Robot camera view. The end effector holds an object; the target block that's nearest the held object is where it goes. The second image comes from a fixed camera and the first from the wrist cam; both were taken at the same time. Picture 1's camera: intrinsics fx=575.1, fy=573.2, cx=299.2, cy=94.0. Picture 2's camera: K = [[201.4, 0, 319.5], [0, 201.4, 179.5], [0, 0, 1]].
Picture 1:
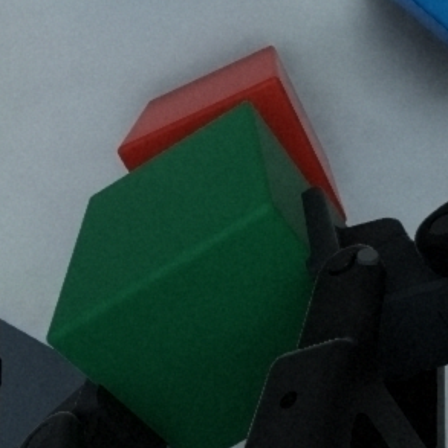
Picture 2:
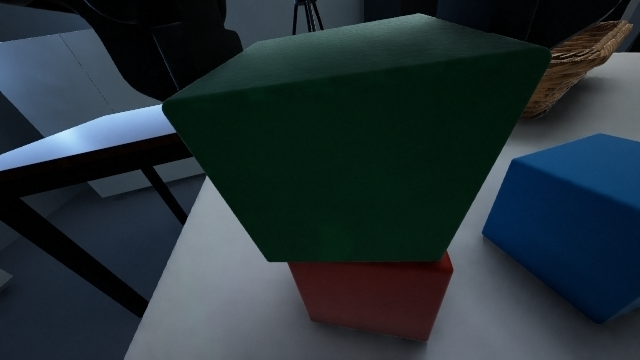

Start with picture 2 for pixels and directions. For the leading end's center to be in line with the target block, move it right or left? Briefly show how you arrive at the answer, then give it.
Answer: Leading end at (346, 199), target block at (362, 205)
Gap along the axis ≈ 4.6 mm
Pushed straight on, it lands at (347, 209)
Its miss has a component of 15.9 px left
Scale that way ≈ 2.61 px/mm
Offset = 15.9 / 2.61 = 6.1 mm
=> Right

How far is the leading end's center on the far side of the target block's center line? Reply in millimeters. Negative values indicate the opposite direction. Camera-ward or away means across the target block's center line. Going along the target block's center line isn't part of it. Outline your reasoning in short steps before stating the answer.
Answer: Picture 2: leading end at (346, 199), target block at (362, 205)
Picture 1: leading end at (219, 210), target block at (235, 188)
Let g be the gap along the axis, d the offset away from picture 2's camera, and s the offset to the right in picture 2
s ≈ -6.1 mm
In picture 2 it looks 2.2 mm out along the axis: 0.75 g + 0.66 d + 0.03 s = 2.2
In picture 1 it looks 6.4 mm out along the axis: 0.42 g - 0.72 d - 0.55 s = 6.4
Solving: g = 4.6 mm, d = -1.6 mm
=> -1.6

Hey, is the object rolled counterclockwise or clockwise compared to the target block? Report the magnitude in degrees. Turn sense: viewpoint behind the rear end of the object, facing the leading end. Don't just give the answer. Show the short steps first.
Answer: Across its leading end, its midline runs from (282, 203) to (416, 196)
Matched to the target block, that would run from (284, 197) to (418, 202)
So it's rolled about 7° counterclockwise
=> Counterclockwise, 7°

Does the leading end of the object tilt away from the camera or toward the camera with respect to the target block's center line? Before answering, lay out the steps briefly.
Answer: If it were straight, the object would be seen about 50° from end-on
It's seen about 41° from end-on
Its rear end leans 50 - 41 = 9° toward the camera, so its leading end points away from the camera
=> Away
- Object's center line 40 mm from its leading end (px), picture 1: (226, 315)
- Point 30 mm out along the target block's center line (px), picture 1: (230, 242)
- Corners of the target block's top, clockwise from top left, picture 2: (315, 172), (420, 170), (457, 271), (281, 255)
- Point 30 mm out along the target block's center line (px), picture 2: (359, 132)
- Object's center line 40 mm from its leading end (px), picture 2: (336, 90)
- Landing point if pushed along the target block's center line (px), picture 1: (220, 203)

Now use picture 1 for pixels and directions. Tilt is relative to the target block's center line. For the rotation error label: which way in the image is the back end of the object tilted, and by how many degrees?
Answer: Right, 6°

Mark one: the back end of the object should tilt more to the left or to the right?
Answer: left

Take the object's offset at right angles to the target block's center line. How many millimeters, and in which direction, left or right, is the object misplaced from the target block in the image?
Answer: 3.8 mm, left
